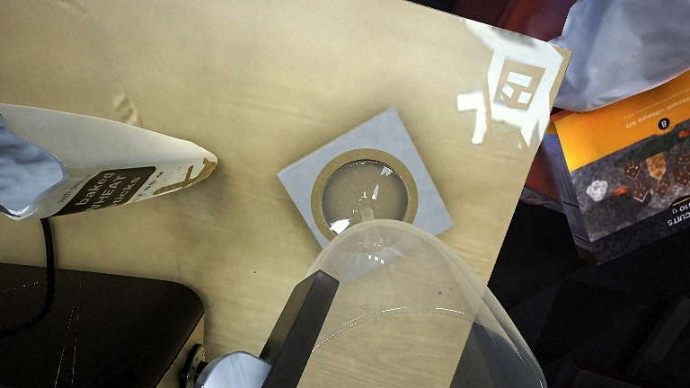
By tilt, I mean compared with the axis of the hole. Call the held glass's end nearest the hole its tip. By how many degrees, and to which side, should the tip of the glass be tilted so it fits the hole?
2° to the left
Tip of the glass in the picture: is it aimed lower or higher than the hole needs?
higher
